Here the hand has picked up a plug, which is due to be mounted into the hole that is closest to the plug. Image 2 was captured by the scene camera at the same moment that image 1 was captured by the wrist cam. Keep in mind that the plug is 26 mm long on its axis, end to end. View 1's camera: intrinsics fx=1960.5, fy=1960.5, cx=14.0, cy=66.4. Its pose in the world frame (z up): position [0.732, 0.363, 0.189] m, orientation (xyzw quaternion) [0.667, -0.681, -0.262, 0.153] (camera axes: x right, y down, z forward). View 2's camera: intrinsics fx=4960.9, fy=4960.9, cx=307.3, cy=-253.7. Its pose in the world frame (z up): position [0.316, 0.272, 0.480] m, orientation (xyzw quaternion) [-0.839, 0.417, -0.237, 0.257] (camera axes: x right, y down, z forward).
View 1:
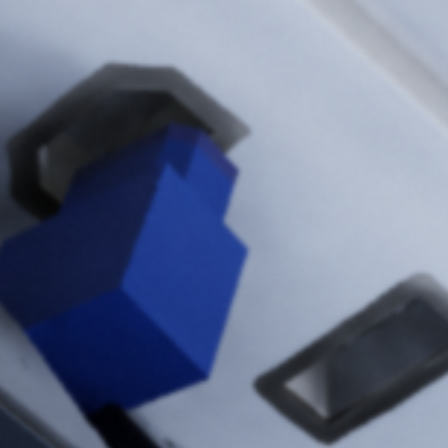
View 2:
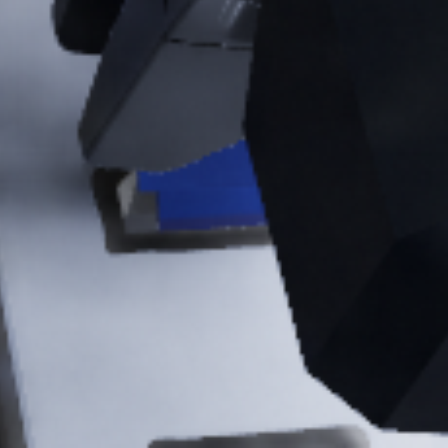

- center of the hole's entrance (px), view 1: (112, 151)
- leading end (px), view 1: (148, 173)
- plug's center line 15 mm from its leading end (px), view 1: (110, 280)
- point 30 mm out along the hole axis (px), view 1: (77, 358)
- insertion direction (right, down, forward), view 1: [0.14, -0.56, 0.82]
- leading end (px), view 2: (231, 197)
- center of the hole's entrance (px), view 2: (200, 190)
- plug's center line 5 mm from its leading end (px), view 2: (231, 170)
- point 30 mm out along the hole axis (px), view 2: (247, 31)
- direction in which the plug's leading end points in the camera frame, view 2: [-0.01, 0.65, 0.76]
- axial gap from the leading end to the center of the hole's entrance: 2.9 mm
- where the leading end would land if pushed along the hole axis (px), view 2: (226, 212)
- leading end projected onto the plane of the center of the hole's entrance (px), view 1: (151, 155)
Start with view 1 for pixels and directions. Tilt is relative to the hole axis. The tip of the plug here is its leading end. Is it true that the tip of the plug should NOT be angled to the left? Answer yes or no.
no
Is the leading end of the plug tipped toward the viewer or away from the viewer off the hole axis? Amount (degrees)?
toward, 6 degrees
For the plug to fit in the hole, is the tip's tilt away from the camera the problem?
No
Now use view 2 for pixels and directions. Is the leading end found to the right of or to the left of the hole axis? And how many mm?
right, 3.4 mm
